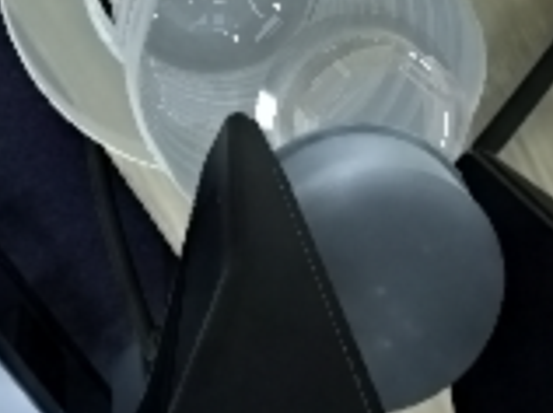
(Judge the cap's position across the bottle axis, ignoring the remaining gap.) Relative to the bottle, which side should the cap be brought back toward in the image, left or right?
Right
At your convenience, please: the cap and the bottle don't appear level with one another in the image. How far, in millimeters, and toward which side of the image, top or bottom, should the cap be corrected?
Toward the top, 4.8 mm
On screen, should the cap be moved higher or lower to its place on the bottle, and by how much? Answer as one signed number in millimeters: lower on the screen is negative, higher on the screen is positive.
+4.8 mm
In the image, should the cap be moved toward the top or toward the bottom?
Top
